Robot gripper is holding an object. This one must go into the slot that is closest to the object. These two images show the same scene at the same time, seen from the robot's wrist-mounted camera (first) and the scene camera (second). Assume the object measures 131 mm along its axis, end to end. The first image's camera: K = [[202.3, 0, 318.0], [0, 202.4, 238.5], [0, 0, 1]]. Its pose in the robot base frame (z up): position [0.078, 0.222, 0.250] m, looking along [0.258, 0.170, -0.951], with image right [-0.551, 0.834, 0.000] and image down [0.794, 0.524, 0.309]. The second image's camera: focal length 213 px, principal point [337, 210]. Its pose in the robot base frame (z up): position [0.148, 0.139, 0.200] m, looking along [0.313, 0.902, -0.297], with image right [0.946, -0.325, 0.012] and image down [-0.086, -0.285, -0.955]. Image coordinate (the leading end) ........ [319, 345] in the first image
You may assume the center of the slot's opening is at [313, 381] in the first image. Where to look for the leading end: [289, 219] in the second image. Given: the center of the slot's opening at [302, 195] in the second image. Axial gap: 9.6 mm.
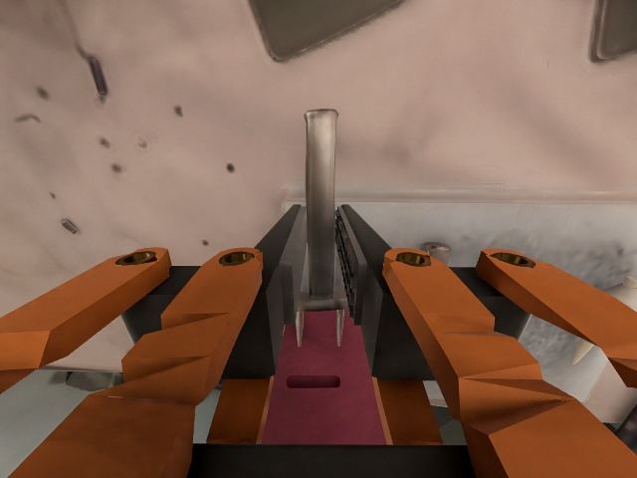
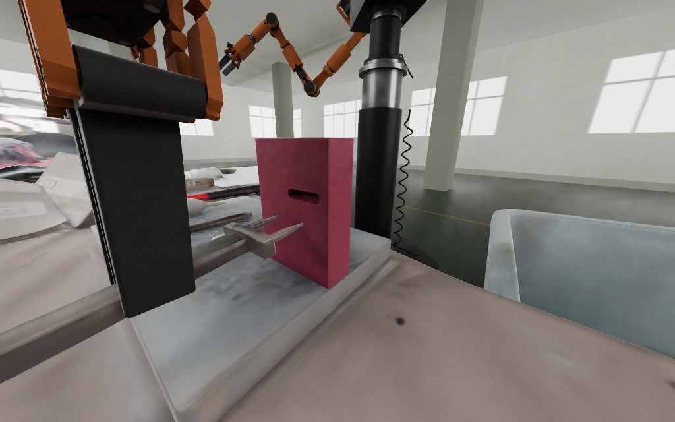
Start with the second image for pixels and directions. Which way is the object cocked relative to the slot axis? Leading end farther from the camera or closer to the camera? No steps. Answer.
Closer

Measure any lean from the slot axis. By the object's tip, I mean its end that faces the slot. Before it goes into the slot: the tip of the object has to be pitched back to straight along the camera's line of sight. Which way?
Away from the lens

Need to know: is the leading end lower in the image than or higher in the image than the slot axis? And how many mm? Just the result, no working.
13 mm lower

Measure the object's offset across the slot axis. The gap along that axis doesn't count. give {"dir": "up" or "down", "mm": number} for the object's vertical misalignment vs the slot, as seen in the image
{"dir": "down", "mm": 13}

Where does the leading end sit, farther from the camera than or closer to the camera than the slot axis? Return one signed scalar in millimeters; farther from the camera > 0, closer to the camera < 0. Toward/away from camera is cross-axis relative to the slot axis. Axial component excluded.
+9

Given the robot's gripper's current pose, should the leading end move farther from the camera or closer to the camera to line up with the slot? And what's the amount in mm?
9 mm closer

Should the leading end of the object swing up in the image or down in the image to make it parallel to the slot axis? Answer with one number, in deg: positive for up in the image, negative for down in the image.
-7

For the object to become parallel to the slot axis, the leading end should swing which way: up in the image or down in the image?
Down
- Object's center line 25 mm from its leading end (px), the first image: [319, 308]
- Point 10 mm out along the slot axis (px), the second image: [291, 198]
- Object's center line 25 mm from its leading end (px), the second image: [257, 235]
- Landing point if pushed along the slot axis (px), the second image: [300, 216]
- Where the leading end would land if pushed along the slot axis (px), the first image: [319, 357]
